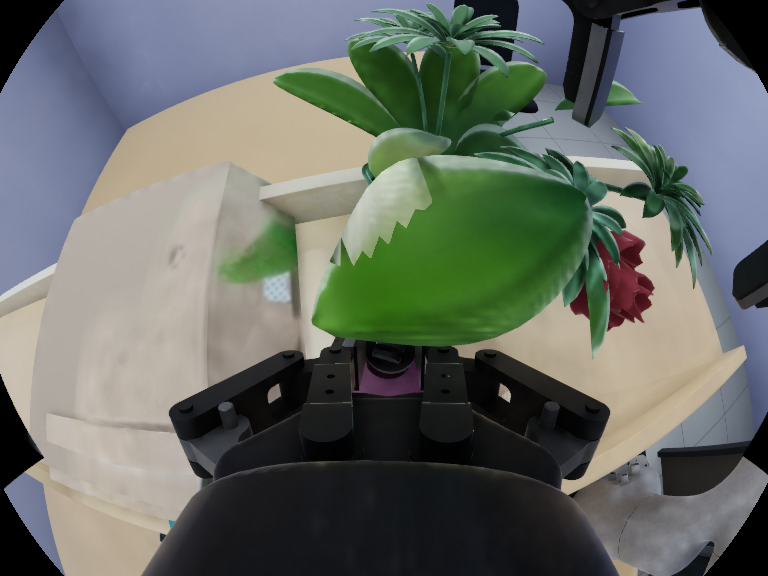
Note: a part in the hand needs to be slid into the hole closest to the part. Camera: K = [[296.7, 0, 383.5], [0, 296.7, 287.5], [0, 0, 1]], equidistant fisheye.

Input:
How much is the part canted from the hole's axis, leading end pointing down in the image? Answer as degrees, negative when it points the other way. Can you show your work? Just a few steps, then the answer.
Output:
Leading end at (390, 351)
10 mm back along its center line: (390, 347)
If it were straight, that would be at (390, 348)
The difference has a component of 0.2 px up in the image
At about 1.78 px/mm, that's 0.2 / 1.78 = 0.1 mm
Its top leans asin(0.1 / 10) = 1° that way, so its leading end points down in the image
Answer: 1

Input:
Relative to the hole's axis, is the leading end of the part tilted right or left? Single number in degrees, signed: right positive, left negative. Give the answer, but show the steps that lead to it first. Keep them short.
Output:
Leading end at (390, 351)
10 mm back along its center line: (390, 347)
If it were straight, that would be at (390, 348)
The difference has a component of 0.1 px left
At about 1.84 px/mm, that's 0.1 / 1.84 = 0.1 mm
Its top leans asin(0.1 / 10) = 1° that way, so its leading end points right
Answer: 1

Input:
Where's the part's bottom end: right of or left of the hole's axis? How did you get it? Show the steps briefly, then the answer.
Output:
Leading end at (390, 351), hole at (387, 358)
Gap along the axis ≈ 21.0 mm
Pushed straight in, it lands at (390, 358)
Its miss has a component of 2.7 px right
Scale that way ≈ 1.55 px/mm
Offset = 2.7 / 1.55 = 1.7 mm
Answer: Right
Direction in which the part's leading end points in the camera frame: [0.03, 0.43, 0.90]
